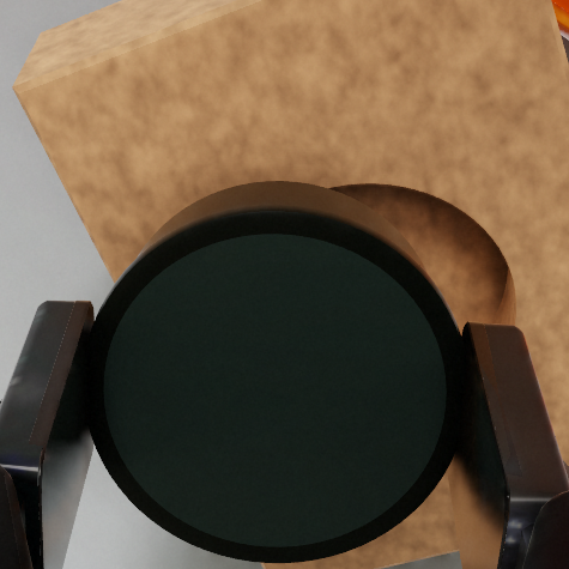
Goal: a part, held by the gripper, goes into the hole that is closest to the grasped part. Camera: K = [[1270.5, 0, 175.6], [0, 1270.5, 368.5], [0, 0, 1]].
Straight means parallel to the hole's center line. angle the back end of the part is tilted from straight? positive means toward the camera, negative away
+13°
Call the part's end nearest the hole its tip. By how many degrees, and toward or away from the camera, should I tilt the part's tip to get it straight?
13 degrees, toward the camera.
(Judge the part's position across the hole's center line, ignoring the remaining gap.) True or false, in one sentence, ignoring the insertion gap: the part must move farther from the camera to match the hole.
True, it must move farther from the camera.
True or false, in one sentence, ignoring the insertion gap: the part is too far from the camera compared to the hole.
False, it is not too far from the camera.
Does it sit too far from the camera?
No.
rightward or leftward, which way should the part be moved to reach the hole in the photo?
rightward
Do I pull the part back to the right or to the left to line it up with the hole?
right
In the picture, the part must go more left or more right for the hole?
More right
